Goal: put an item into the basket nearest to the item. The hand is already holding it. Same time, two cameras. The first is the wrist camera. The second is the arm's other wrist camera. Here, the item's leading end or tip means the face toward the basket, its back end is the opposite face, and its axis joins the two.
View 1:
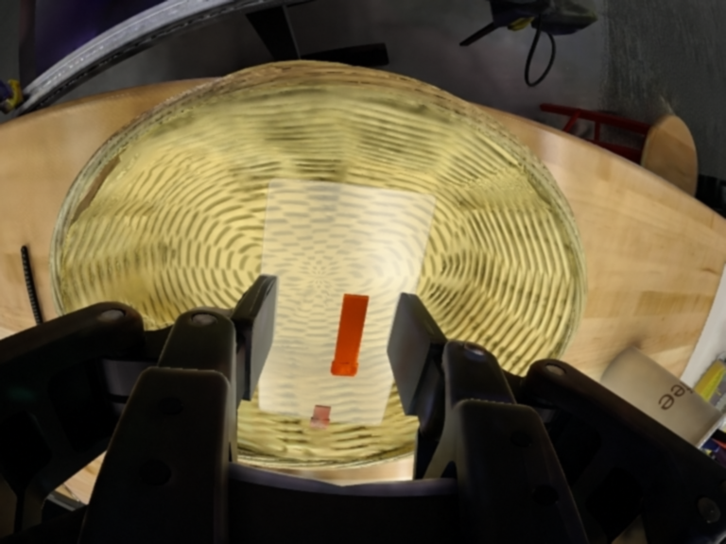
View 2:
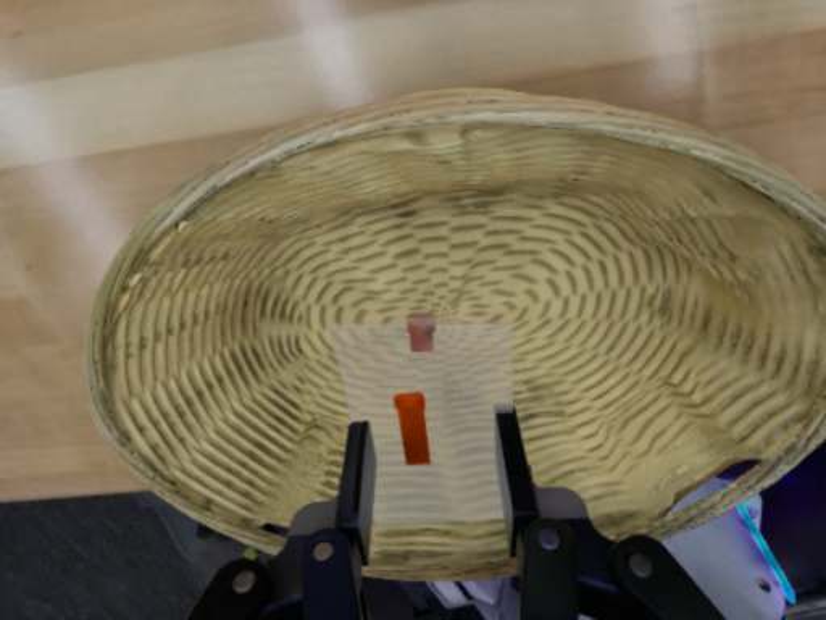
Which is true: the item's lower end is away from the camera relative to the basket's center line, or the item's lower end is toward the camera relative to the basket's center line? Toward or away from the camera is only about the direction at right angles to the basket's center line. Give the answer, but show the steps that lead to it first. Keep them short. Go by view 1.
View 1: leading end at (333, 322), basket at (315, 342)
View 2: leading end at (433, 435), basket at (446, 397)
Let g be the gap along the axis, d the offset away from view 1's camera, and s the offset to the right in view 1
s ≈ 6.0 mm
In view 1 it looks -6.9 mm out along the axis: 0.59 g + 0.81 d - 0.04 s = -6.9
In view 2 it looks 11.7 mm out along the axis: 0.63 g - 0.77 d + 0.13 s = 11.7
Solving: g = 3.9 mm, d = -11.0 mm
So: toward
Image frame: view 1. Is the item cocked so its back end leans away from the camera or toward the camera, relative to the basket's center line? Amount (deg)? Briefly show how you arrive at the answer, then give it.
Leading end at (333, 322)
10 mm back along its center line: (334, 337)
If it were straight, that would be at (334, 339)
The difference has a component of 2.4 px toward the camera
At about 2.72 px/mm, that's 2.4 / 2.72 = 0.9 mm
Its back end leans asin(0.9 / 10) = 5° that way, so its leading end points away from the camera
So: toward, 5 degrees
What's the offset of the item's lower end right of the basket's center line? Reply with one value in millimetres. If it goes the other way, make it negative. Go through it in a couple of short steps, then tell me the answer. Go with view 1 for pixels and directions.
Leading end at (333, 322), basket at (315, 342)
Gap along the axis ≈ 3.9 mm
Pushed straight in, it lands at (333, 316)
Its miss has a component of 17.3 px right
Scale that way ≈ 2.89 px/mm
Offset = 17.3 / 2.89 = 6.0 mm
So: 6.0
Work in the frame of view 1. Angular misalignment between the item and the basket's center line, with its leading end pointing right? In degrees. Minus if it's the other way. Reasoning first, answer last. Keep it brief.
Leading end at (333, 322)
10 mm back along its center line: (334, 337)
If it were straight, that would be at (334, 339)
The difference has a component of 0.2 px right
At about 3.35 px/mm, that's 0.2 / 3.35 = 0.1 mm
Its back end leans asin(0.1 / 10) = 1° that way, so its leading end points left
So: -1
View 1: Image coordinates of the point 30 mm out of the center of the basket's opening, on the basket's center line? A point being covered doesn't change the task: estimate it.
(313, 404)
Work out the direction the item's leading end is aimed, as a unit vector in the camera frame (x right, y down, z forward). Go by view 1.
[-0.11, -0.31, 0.94]
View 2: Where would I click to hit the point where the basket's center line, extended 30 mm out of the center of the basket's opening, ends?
(446, 471)
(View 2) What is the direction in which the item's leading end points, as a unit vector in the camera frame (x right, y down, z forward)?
[0.04, -0.56, 0.83]
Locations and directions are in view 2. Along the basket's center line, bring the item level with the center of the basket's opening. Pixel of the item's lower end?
(433, 427)
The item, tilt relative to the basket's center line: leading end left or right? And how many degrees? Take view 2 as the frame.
left, 1 degree
